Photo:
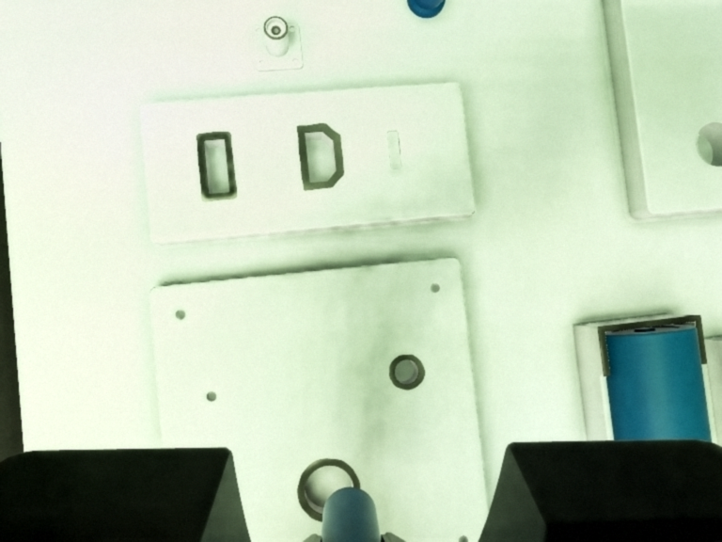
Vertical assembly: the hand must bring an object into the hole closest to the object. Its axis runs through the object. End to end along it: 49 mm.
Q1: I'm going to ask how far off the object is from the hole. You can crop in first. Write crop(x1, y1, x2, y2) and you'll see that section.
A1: crop(290, 402, 430, 542)
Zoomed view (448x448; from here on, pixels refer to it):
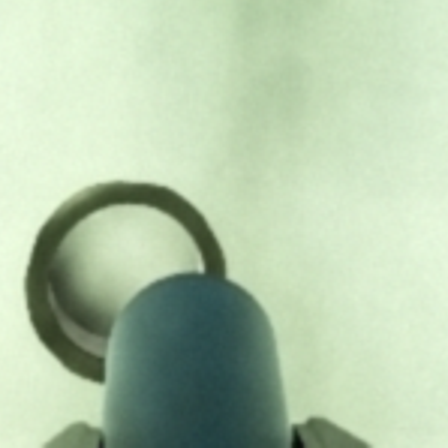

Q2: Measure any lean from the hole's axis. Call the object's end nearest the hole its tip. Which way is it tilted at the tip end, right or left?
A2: right

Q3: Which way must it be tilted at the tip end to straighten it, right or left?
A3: left

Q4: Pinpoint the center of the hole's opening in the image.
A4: [127, 284]

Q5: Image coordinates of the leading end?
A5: [192, 356]

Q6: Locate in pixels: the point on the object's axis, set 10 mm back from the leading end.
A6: [194, 398]

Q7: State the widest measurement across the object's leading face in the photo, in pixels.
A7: 174

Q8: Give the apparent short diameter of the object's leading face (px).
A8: 169

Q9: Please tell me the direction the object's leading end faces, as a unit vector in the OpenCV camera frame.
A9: [-0.03, 0.04, 1.00]

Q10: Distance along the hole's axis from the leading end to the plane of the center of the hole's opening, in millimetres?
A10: 29 mm

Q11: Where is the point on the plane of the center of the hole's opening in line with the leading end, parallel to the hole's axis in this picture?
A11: [170, 264]

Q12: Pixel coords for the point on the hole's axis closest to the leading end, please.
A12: [142, 379]
